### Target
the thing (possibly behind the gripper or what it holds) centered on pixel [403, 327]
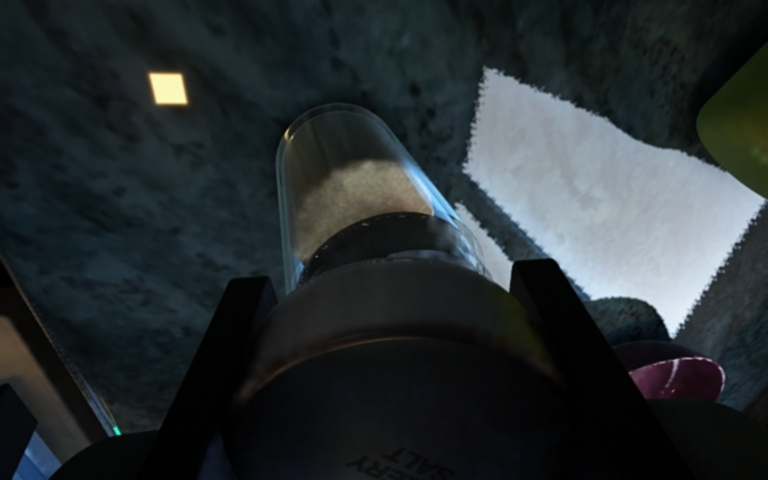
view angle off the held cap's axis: 47°
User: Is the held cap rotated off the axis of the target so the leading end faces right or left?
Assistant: right
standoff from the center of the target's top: 14.4 mm
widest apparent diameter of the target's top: 204 px
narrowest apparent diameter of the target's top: 134 px
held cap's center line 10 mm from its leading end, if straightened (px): (414, 438)
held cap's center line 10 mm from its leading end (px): (398, 435)
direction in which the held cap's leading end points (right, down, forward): [-0.02, -0.47, 0.88]
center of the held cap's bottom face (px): (395, 378)
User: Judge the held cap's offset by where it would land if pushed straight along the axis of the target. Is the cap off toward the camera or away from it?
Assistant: toward
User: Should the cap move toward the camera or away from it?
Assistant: away
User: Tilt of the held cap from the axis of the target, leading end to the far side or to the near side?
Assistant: far side
